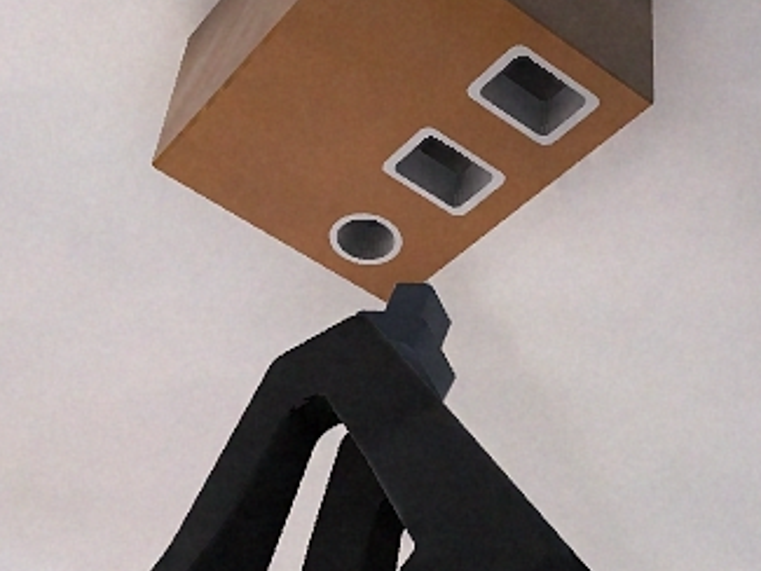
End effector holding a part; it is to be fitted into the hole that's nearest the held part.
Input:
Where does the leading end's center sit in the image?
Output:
[423, 304]
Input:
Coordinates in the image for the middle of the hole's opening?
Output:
[443, 173]
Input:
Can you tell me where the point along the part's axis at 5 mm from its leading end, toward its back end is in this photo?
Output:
[411, 333]
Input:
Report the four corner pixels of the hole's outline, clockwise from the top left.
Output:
[390, 169], [430, 133], [496, 177], [456, 210]
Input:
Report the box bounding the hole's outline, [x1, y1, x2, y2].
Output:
[390, 133, 496, 210]
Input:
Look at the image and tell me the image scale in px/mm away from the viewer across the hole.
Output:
5.3
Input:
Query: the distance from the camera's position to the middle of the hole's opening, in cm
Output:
19.4 cm
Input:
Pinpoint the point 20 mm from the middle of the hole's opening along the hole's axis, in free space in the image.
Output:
[431, 280]
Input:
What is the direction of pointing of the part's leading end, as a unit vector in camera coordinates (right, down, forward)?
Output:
[0.36, -0.80, 0.47]
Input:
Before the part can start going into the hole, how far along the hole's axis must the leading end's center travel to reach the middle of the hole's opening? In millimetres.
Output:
20.2 mm
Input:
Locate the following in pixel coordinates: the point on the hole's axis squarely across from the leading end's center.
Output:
[431, 281]
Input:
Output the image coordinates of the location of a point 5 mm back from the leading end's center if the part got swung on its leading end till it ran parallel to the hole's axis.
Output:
[420, 333]
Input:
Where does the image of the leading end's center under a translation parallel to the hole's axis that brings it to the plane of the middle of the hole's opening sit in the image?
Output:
[435, 195]
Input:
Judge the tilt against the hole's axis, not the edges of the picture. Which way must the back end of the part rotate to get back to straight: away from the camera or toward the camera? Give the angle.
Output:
Toward the camera, 6°
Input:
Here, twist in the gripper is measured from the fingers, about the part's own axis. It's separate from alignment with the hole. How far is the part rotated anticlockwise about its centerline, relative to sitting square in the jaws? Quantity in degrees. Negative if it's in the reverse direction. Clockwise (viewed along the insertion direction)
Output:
-12
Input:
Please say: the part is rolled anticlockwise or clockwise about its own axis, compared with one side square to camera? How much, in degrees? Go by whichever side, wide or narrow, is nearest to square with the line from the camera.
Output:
34° anticlockwise
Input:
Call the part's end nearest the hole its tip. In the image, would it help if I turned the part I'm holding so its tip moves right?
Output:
No
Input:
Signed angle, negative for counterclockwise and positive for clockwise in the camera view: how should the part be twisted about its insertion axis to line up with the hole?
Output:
-31°
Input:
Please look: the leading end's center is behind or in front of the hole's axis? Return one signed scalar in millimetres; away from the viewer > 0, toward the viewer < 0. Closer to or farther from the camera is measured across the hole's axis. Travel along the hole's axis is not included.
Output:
4.5
